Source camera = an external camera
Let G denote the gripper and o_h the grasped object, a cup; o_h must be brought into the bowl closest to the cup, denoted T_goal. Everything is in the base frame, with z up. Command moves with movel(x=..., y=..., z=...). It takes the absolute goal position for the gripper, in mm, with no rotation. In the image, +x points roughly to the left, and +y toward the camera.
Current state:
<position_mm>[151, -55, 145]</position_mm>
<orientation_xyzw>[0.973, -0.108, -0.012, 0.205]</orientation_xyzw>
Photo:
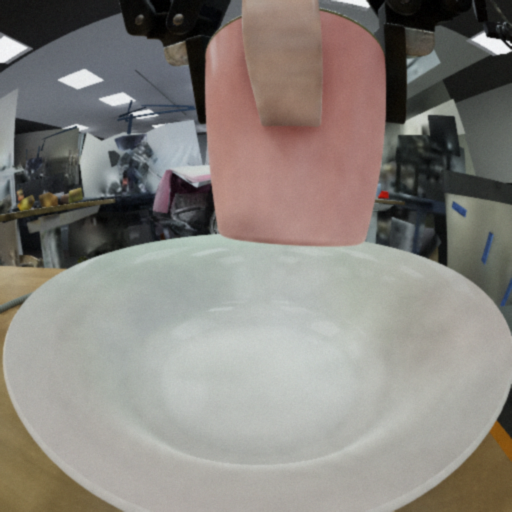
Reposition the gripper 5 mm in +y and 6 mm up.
movel(x=151, y=-50, z=151)
